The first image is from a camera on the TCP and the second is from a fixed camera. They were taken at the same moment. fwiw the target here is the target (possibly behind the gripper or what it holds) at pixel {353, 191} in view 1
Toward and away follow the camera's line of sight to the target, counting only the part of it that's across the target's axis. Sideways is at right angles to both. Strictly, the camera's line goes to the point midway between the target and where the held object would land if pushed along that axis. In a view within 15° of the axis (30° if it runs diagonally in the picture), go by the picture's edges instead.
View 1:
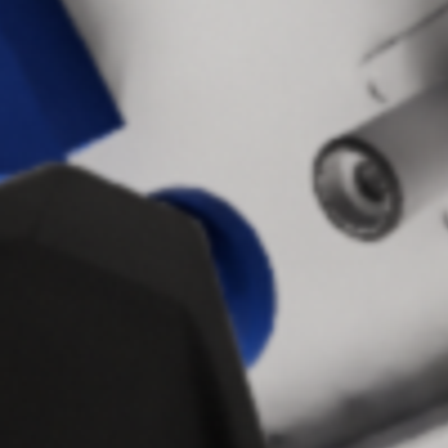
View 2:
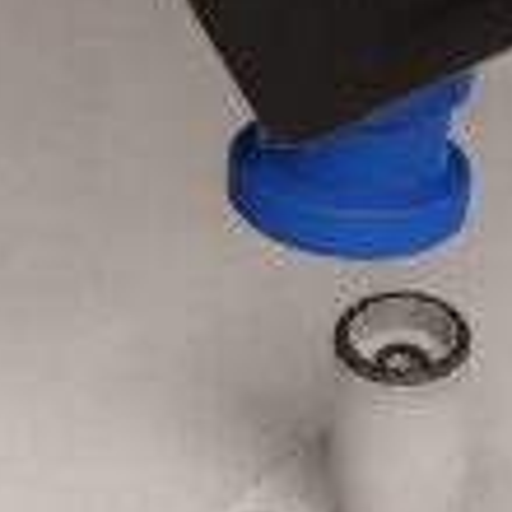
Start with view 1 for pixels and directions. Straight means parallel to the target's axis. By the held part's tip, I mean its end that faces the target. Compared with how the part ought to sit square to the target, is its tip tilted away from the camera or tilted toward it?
Away from the camera
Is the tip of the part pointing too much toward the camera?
No
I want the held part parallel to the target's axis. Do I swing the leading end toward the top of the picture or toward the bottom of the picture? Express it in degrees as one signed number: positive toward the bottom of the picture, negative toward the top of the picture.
-4.4
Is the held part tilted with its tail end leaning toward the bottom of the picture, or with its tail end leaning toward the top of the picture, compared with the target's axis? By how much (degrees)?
4.4° up
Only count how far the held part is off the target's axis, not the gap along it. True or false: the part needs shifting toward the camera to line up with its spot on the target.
True
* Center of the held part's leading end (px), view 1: x=194, y=284
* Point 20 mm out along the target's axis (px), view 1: x=175, y=297
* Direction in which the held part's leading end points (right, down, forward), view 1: [0.50, -0.06, 0.86]
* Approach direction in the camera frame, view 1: [0.62, -0.24, 0.75]
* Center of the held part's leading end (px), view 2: x=346, y=205
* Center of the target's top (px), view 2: x=402, y=333
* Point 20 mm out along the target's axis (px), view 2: x=407, y=80
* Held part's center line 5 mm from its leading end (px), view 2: x=354, y=131
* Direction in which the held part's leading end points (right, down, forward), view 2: [-0.10, 0.87, 0.48]
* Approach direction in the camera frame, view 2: [0.00, 0.75, 0.66]
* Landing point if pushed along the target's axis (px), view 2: x=343, y=375
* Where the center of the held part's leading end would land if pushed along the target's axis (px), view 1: x=310, y=215
